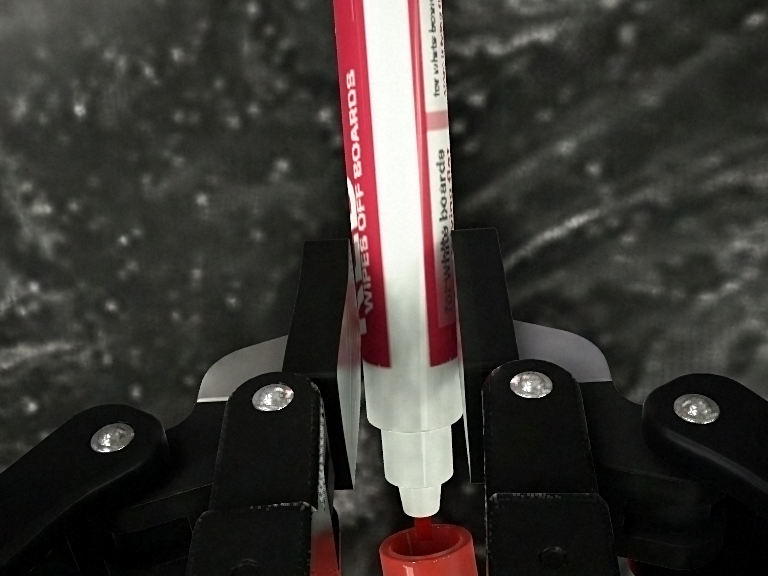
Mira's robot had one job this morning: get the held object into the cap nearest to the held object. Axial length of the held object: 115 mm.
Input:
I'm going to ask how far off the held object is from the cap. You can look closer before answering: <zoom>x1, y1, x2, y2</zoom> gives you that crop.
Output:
<zoom>300, 336, 540, 576</zoom>
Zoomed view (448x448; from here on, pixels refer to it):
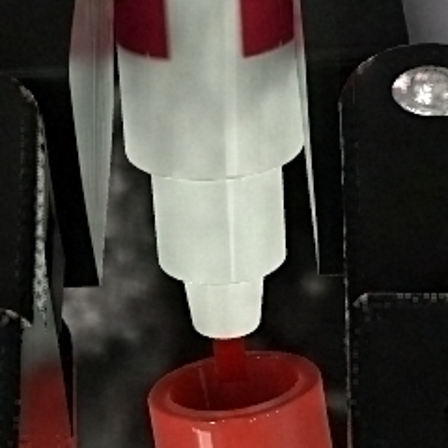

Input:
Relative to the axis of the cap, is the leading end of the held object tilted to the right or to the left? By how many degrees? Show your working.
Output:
Leading end at (230, 375)
30 mm back along its center line: (211, 81)
If it were straight, that would be at (182, 73)
The difference has a component of 26.5 px to the right
At about 10.65 px/mm, that's 26.5 / 10.65 = 2.5 mm
Its tail end leans asin(2.5 / 30) = 5° that way, so its leading end points to the left
=> Left, 5°

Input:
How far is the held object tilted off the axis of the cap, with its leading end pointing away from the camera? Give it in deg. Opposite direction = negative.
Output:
7

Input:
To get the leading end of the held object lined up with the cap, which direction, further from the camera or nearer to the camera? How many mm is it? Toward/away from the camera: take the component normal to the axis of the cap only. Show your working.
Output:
Leading end at (230, 375), cap at (233, 383)
Gap along the axis ≈ 1.5 mm
Pushed straight in, it lands at (233, 390)
Its miss has a component of 6.3 px nearer to the camera
Scale that way ≈ 3.91 px/mm
Offset = 6.3 / 3.91 = 1.6 mm
=> Further, 1.6 mm

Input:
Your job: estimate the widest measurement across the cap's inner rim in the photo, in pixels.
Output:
131 px

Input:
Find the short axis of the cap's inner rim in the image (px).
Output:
49 px

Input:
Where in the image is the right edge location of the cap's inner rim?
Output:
(298, 373)

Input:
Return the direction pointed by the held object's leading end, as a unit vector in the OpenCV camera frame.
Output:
[0.07, 0.97, 0.22]

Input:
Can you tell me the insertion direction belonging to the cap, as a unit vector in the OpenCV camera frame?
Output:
[0.16, 0.98, 0.10]

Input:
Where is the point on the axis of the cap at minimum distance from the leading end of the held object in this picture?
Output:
(231, 369)
